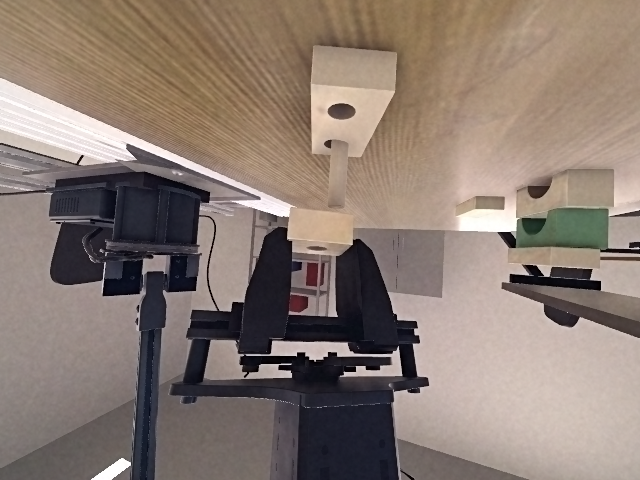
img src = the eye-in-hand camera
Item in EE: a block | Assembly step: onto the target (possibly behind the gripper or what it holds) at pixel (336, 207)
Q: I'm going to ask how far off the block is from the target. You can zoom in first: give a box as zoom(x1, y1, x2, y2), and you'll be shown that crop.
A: zoom(270, 180, 370, 280)
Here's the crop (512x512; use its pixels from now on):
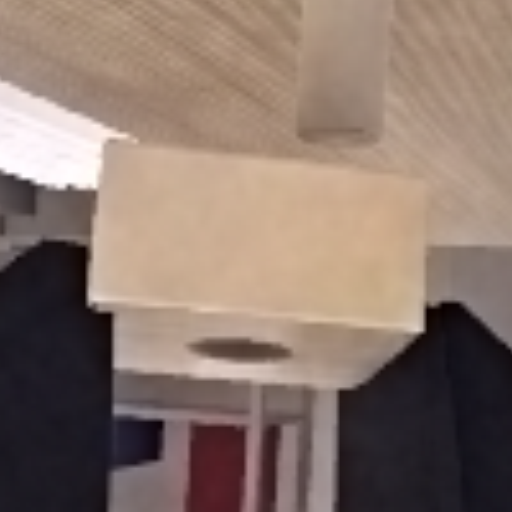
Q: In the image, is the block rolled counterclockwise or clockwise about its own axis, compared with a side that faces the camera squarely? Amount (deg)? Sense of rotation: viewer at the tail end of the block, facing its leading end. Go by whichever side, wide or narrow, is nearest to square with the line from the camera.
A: Clockwise, 6 deg
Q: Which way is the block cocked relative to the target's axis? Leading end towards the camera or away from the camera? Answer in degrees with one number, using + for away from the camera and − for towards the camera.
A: 12
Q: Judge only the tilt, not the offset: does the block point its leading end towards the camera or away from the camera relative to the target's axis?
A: Away
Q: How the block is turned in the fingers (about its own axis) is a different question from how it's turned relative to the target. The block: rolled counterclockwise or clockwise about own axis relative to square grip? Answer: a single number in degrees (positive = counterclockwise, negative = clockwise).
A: 10
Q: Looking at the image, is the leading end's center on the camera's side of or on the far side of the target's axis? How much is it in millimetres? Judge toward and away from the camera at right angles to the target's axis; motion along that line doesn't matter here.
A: Can't tell exactly from this view: somewhere between 11.0 mm to the camera's side and 1.0 mm to the far side. A closer look or another angle would help.
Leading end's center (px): [248, 205]
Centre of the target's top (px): [338, 140]
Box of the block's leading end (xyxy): [96, 134, 434, 261]
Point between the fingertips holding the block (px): [238, 316]
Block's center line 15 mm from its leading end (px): [238, 351]
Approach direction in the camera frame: [0.06, -1.00, 0.04]
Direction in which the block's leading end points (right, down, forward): [0.06, -0.97, 0.25]
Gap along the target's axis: 7.6 mm
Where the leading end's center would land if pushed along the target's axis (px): [253, 131]
